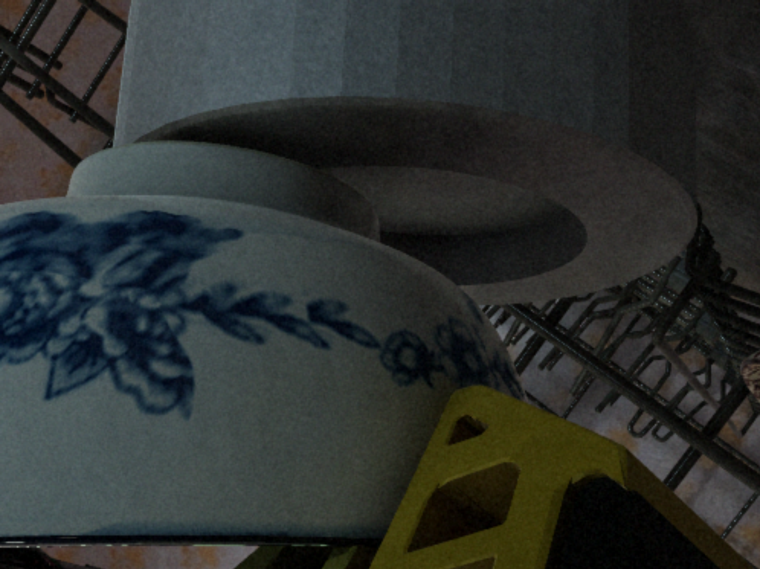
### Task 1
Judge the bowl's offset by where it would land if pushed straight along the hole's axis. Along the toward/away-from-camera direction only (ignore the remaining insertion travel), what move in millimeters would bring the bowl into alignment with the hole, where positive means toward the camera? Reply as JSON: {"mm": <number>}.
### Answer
{"mm": -16.7}
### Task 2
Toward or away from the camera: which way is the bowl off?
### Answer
Toward the camera
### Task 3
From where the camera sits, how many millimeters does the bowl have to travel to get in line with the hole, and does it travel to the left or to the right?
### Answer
32.5 mm, to the right
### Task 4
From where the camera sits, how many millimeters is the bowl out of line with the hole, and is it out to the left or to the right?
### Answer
32.5 mm, to the left
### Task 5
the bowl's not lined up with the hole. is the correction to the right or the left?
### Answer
to the right
